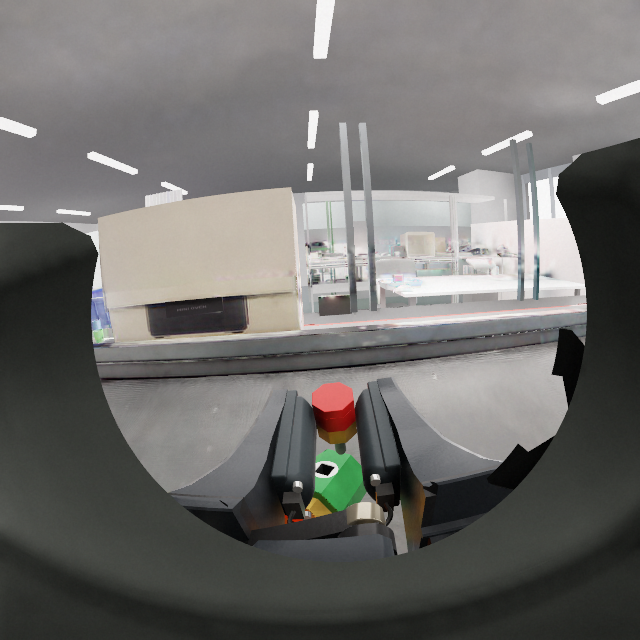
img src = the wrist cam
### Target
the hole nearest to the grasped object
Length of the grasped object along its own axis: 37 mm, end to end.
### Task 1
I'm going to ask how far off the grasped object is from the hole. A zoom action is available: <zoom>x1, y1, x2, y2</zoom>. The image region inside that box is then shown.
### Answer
<zoom>270, 390, 400, 520</zoom>
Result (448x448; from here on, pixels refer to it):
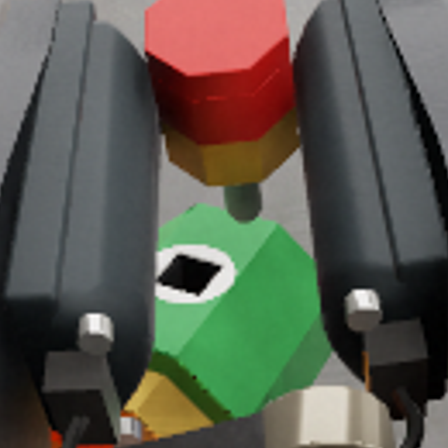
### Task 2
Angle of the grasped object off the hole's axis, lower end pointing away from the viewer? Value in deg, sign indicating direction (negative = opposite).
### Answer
17
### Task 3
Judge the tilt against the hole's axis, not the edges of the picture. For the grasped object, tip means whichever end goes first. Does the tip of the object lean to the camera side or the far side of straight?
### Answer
It leans to the far side, by 17°.
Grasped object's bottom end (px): (245, 213)
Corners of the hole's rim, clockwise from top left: (179, 253), (221, 265), (198, 293), (155, 280)
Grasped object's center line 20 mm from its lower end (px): (230, 119)
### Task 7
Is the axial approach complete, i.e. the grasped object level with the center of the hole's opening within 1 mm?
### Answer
No
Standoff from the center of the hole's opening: 10 mm
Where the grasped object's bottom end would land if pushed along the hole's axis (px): (247, 269)
